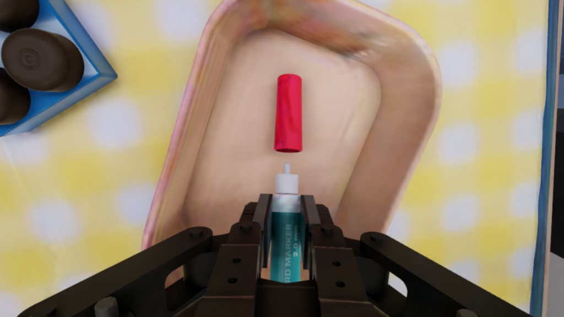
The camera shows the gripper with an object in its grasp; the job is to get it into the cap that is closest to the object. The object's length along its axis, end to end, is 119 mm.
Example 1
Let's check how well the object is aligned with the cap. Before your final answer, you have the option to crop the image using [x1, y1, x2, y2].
[240, 140, 350, 250]
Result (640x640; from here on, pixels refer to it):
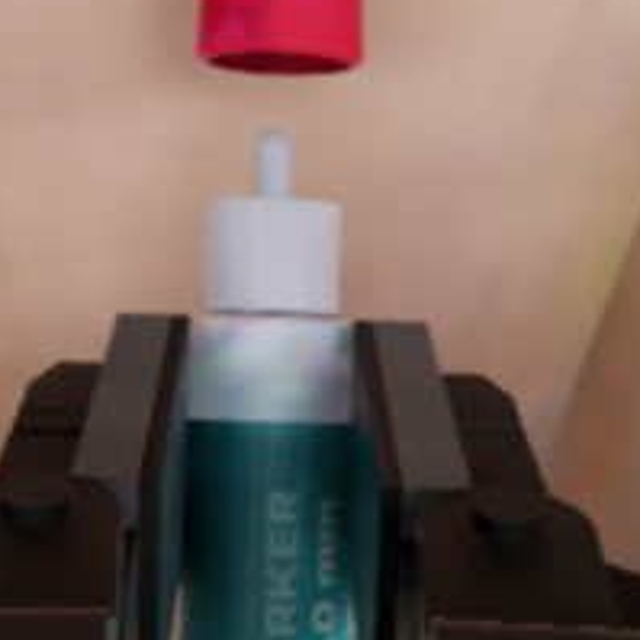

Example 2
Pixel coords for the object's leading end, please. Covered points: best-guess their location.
(275, 129)

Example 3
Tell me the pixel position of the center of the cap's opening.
(279, 62)

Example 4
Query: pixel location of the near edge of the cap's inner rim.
(279, 51)

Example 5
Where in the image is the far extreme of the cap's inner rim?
(279, 73)

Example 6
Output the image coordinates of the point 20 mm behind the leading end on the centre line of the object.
(271, 340)

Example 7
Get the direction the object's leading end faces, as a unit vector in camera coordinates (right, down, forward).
[0.02, -0.99, 0.15]

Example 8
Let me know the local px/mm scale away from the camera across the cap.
1.6

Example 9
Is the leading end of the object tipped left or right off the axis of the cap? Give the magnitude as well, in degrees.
left, 1°
